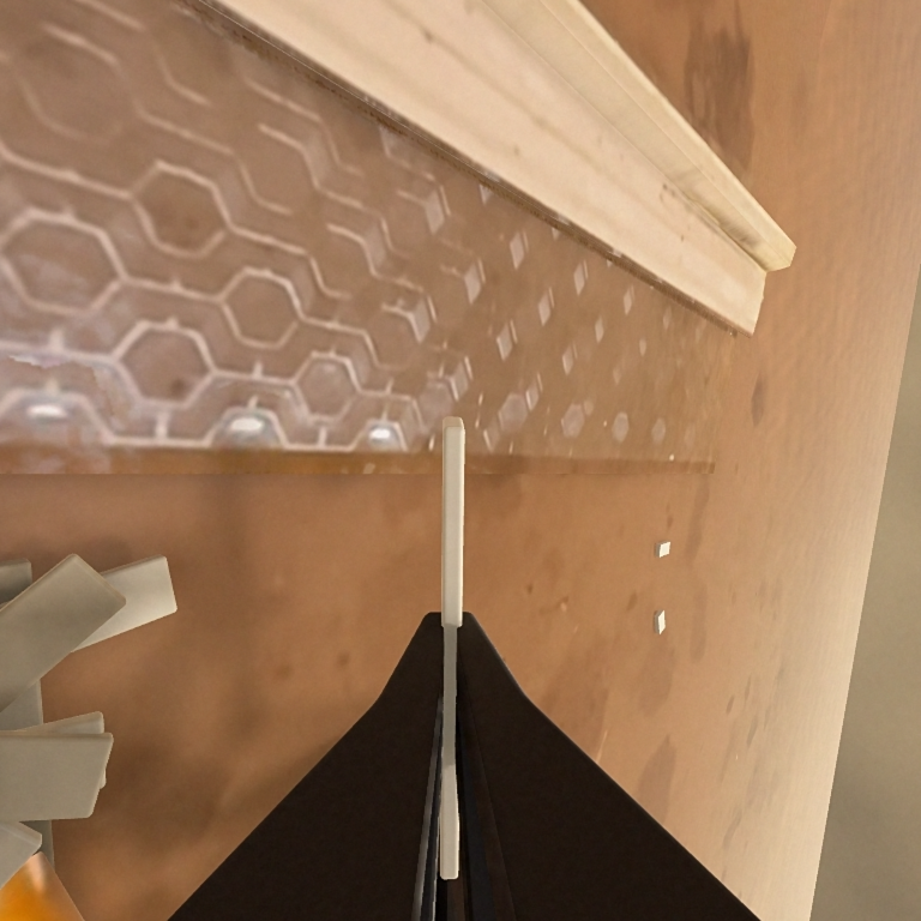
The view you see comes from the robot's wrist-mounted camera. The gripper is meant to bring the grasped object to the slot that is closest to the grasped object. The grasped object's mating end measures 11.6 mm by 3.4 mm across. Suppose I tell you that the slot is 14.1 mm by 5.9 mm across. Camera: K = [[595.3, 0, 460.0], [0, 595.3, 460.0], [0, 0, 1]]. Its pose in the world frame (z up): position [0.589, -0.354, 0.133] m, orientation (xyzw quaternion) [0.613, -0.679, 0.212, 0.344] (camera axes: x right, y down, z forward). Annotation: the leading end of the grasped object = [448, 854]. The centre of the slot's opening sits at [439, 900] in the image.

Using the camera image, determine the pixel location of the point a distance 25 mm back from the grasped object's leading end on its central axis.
[449, 743]
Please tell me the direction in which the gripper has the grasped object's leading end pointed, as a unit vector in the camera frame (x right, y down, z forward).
[-0.01, 0.98, 0.22]
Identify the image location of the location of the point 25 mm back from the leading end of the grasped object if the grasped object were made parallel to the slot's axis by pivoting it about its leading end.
[451, 739]
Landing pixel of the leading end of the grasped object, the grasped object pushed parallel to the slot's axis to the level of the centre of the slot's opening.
[447, 913]
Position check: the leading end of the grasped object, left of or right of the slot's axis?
right
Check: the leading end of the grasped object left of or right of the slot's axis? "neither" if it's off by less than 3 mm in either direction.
neither
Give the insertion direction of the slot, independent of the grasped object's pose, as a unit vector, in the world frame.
[-1.00, 0.05, 0.00]
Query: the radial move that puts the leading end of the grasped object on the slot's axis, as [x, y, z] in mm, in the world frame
[0.0, -1.0, -3.1]
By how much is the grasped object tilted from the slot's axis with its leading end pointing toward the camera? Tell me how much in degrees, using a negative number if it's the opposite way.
-3
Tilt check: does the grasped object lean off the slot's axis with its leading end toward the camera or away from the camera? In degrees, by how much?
3° away
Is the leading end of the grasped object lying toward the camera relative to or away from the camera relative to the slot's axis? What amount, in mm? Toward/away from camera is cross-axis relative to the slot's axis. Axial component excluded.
3 mm toward
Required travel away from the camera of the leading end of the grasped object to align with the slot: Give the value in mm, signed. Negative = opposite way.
3
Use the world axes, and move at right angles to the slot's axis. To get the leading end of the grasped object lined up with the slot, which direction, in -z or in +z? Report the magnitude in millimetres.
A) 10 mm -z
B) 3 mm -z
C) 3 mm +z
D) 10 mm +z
B
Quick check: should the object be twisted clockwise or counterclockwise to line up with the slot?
counterclockwise
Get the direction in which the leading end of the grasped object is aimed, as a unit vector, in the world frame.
[-1.00, 0.01, -0.03]
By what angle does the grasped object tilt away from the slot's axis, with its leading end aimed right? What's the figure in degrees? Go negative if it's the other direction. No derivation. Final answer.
0
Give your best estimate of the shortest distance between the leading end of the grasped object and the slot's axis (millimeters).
3
